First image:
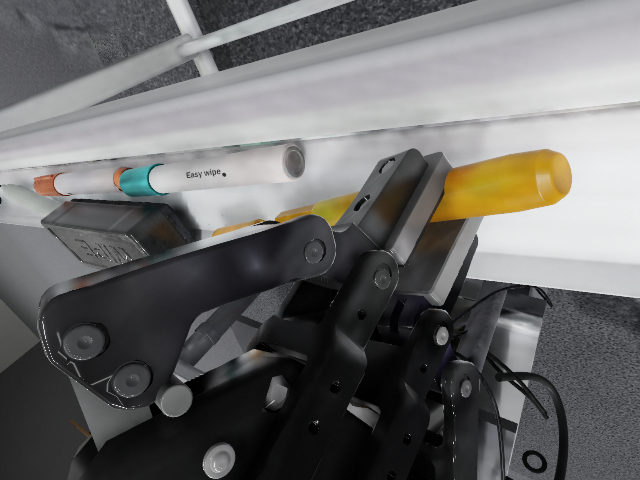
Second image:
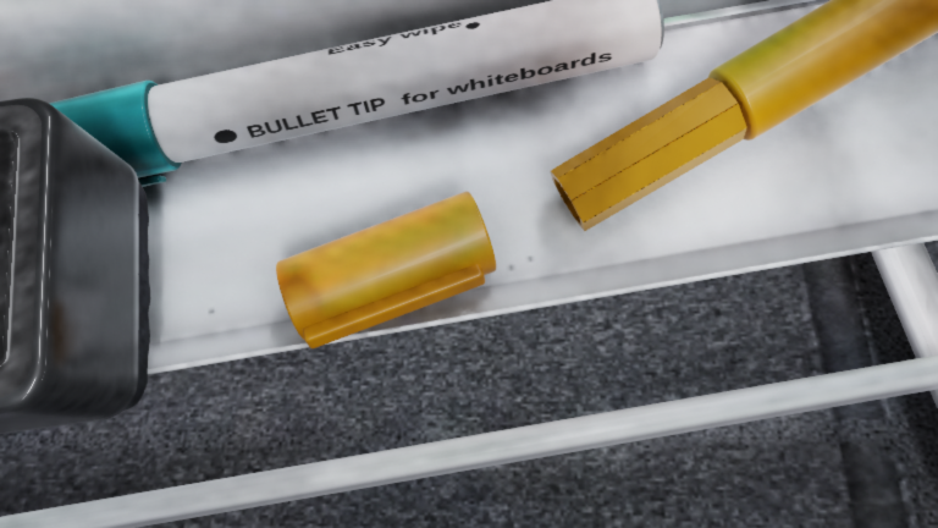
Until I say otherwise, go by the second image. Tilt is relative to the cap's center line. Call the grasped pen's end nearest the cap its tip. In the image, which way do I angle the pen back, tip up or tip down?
Tip up
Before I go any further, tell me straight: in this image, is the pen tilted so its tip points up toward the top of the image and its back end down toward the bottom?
No
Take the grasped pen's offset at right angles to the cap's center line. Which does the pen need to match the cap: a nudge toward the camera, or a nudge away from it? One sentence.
It needs a nudge toward the camera.
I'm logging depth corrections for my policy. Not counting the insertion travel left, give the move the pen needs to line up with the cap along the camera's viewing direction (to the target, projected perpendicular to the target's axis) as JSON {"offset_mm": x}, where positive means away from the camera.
{"offset_mm": -3.4}
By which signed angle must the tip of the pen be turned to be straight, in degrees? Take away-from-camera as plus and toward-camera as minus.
-7.5°
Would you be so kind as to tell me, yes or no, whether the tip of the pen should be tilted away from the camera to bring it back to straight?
No
